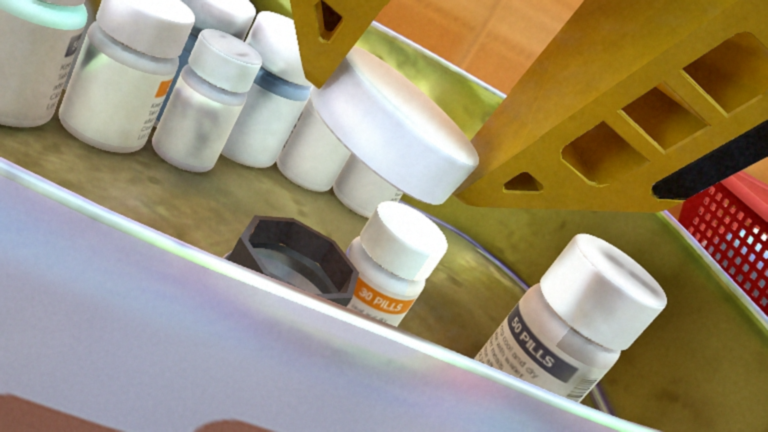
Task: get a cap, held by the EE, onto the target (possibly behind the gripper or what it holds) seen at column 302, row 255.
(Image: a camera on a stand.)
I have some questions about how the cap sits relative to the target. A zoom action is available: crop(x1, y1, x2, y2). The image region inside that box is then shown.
crop(190, 82, 540, 432)
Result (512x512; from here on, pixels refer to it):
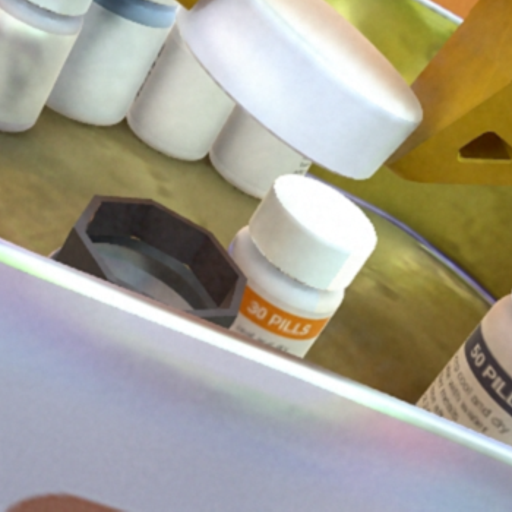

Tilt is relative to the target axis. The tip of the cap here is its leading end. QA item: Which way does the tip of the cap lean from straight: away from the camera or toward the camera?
The tip leans 4° toward the camera.

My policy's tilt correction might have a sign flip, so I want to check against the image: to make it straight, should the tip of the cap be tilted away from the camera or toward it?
The tip should be tilted away from the camera.

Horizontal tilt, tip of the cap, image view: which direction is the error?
Left

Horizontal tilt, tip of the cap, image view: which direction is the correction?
Right

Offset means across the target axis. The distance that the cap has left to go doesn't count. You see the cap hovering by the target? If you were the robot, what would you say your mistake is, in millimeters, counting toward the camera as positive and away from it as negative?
+1.3 mm

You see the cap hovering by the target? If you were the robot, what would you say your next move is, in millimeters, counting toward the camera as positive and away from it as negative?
-1.3 mm
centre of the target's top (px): x=164, y=253
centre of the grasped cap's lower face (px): x=275, y=92
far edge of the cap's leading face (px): x=288, y=65
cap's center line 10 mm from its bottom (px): x=325, y=34
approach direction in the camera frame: [-0.49, 0.78, 0.40]
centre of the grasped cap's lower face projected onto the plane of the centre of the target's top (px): x=173, y=263
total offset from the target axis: 2.2 mm
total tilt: 10°
